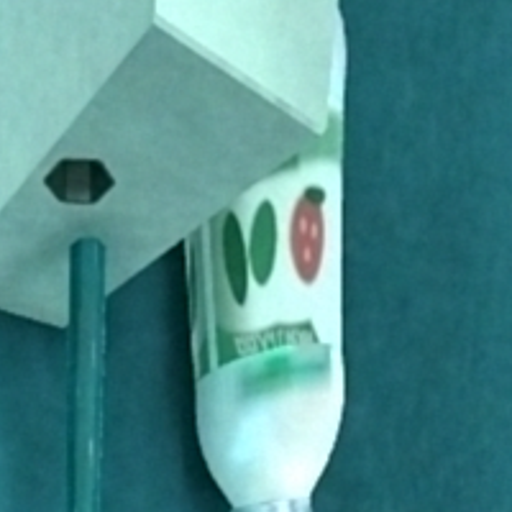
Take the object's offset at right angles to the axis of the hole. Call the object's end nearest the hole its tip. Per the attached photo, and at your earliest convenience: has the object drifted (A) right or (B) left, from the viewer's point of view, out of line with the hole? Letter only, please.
A
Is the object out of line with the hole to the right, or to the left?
right
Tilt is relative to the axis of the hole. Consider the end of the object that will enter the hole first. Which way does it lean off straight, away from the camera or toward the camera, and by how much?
Toward the camera, 2°
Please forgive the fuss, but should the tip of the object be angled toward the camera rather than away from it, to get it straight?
No
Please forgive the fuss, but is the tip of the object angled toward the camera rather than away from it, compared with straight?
Yes
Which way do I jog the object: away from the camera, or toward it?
toward
